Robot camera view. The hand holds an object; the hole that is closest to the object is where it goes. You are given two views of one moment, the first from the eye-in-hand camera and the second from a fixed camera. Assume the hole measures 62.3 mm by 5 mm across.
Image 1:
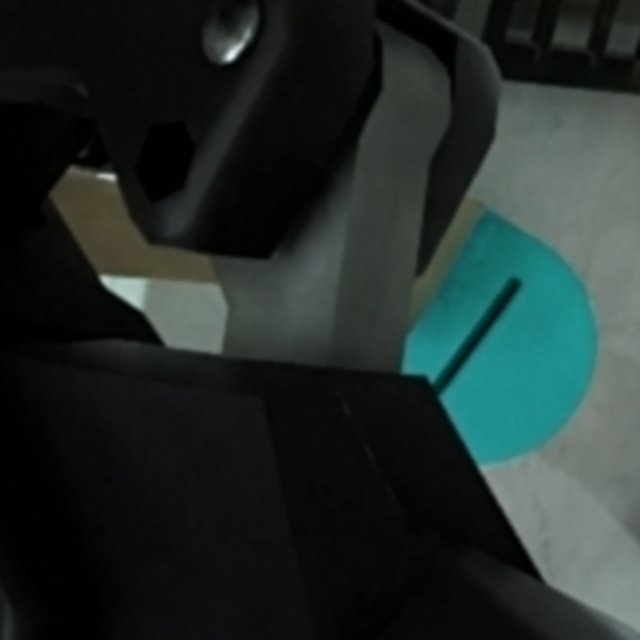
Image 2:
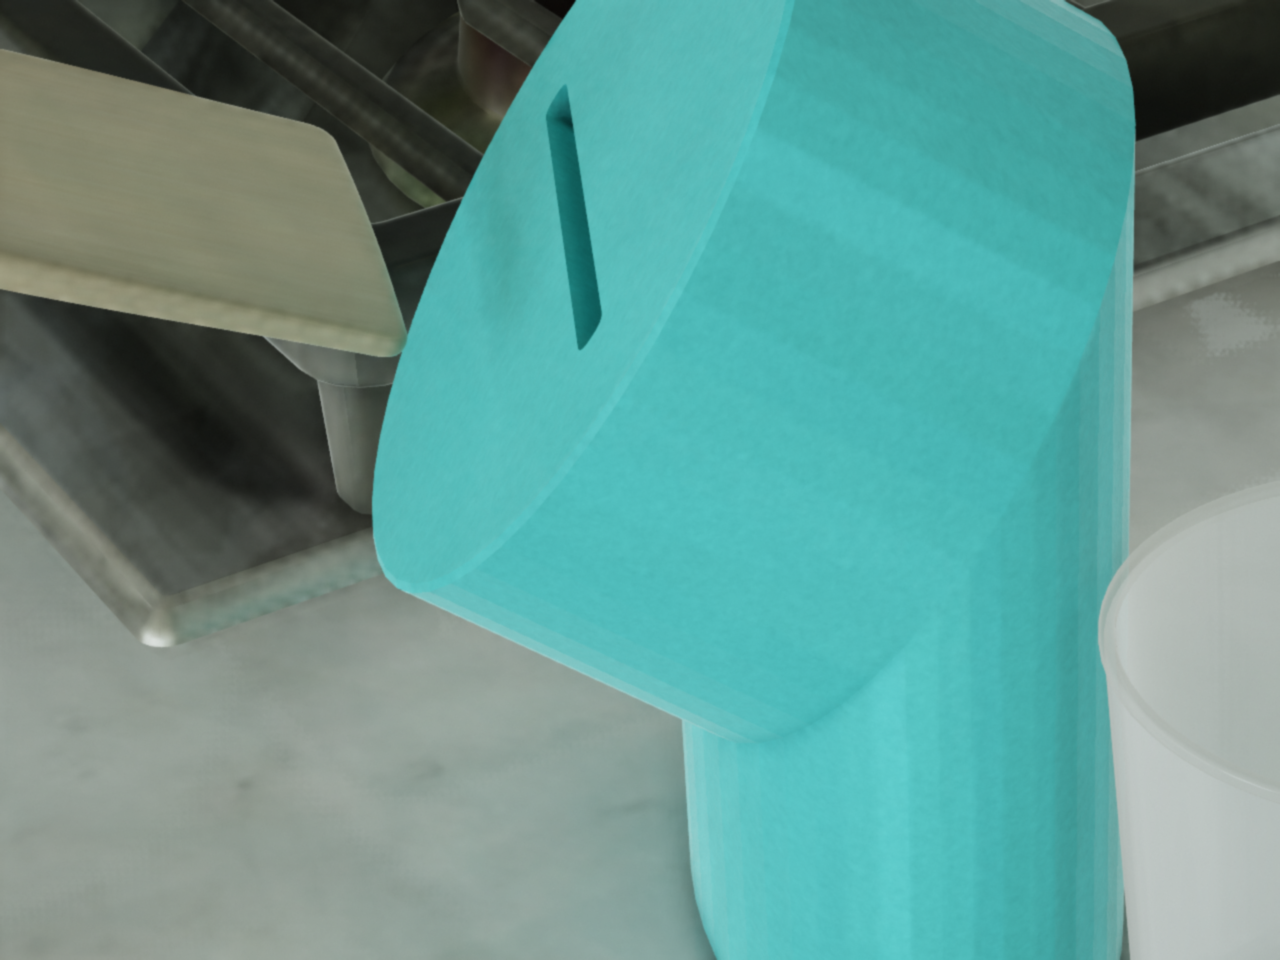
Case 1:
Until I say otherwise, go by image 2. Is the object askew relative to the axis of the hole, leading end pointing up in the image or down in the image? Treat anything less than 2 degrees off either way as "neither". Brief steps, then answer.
Leading end at (374, 240)
30 mm back along its center line: (134, 192)
If it were straight, that would be at (153, 131)
The difference has a component of 63.5 px down in the image
At about 8.44 px/mm, that's 63.5 / 8.44 = 7.5 mm
Its back end leans asin(7.5 / 30) = 14° that way, so its leading end points up in the image
=> up
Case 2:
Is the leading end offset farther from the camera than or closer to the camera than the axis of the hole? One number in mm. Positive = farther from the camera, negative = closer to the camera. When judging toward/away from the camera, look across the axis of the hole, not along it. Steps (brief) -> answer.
Leading end at (374, 240), hole at (572, 209)
Gap along the axis ≈ 12.9 mm
Pushed straight in, it lands at (466, 286)
Its miss has a component of 59.8 px farther from the camera
Scale that way ≈ 2.28 px/mm
Offset = 59.8 / 2.28 = 26.2 mm
=> 26.2
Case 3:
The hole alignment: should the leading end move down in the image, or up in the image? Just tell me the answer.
up
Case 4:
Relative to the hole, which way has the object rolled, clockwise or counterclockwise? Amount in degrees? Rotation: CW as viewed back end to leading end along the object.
counterclockwise, 4 degrees
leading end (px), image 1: (446, 269)
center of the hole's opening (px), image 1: (470, 344)
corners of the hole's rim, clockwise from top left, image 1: (512, 274), (523, 282), (427, 411), (417, 403)
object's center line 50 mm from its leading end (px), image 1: (383, 263)
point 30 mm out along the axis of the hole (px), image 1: (458, 348)
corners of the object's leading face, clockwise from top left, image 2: (343, 137), (416, 332), (408, 355), (336, 158)
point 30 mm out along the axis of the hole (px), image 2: (344, 93)
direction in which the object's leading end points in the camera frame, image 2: [0.92, 0.17, 0.35]
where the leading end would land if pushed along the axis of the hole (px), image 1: (451, 270)
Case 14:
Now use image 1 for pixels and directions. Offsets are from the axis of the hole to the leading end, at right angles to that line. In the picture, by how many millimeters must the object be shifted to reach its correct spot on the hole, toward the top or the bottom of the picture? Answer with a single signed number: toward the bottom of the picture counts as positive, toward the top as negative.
+28.8 mm
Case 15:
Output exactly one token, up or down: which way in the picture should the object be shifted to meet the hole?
down
